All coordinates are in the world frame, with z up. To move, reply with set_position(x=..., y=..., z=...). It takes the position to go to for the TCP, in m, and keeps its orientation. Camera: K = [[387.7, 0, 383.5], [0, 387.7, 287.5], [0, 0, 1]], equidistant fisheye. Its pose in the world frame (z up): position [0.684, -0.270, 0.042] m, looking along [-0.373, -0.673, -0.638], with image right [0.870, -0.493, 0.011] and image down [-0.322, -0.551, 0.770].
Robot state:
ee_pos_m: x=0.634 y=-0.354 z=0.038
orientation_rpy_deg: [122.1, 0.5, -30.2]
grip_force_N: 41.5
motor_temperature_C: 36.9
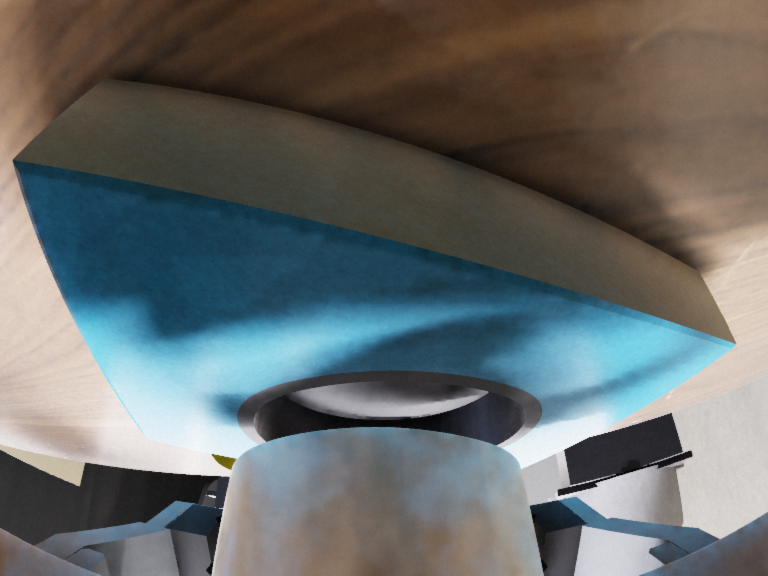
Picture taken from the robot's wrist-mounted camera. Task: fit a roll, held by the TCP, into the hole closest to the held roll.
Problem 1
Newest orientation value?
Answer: [122.1, 0.5, -30.2]
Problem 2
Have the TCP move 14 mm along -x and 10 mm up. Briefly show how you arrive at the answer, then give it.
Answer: Now at x=0.634 y=-0.354 z=0.038
Move by x=-0.014 y=0.000 z=0.010
x: 0.634 - 0.014 = 0.620
y: -0.354 + 0.000 = -0.354
z: 0.038 + 0.010 = 0.048
=> set_position(x=0.620, y=-0.354, z=0.048)
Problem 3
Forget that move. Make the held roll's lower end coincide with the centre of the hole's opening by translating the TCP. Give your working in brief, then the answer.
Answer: Now at x=0.634 y=-0.354 z=0.038
Move by x=0.001 y=-0.005 z=-0.016
x: 0.634 + 0.001 = 0.635
y: -0.354 - 0.005 = -0.359
z: 0.038 - 0.016 = 0.022
=> set_position(x=0.635, y=-0.359, z=0.022)
